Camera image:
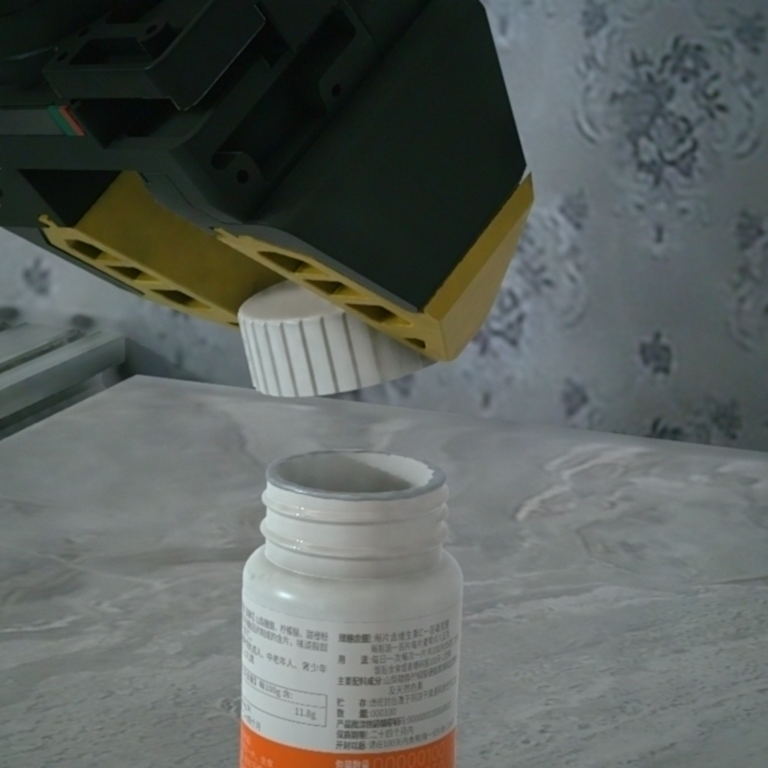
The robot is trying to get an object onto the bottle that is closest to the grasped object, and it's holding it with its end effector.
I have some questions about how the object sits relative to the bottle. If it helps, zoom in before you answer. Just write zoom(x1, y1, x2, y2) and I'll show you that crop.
zoom(150, 200, 540, 590)
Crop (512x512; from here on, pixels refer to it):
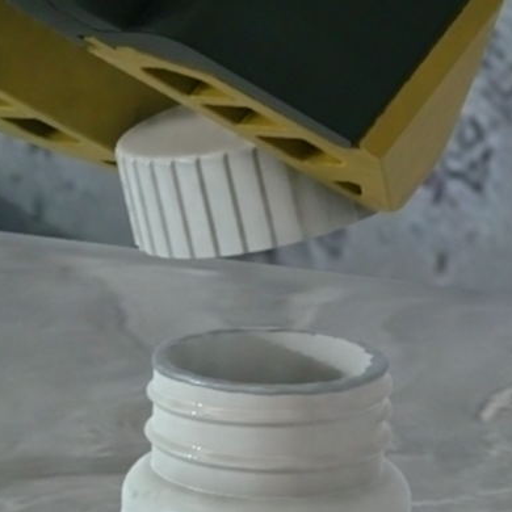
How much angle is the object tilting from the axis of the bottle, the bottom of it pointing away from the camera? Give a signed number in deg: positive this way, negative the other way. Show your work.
If it were straight, the object would be seen about 77° from end-on
It's seen about 76° from end-on
Its tail end leans 77 - 76 = 1° closer to the camera, so its bottom points farther from the camera
Answer: +1
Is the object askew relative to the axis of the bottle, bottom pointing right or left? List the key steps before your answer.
Bottom at (272, 211)
10 mm back along its center line: (257, 147)
If it were straight, that would be at (274, 145)
The difference has a component of 16.6 px left
At about 6.8 px/mm, that's 16.6 / 6.8 = 2.4 mm
Its tail end leans asin(2.4 / 10) = 14° that way, so its bottom points right
Answer: right
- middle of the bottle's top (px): (270, 356)
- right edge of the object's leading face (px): (410, 182)
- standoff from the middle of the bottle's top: 22.1 mm
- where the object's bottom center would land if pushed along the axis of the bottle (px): (268, 356)
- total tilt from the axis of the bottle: 14°
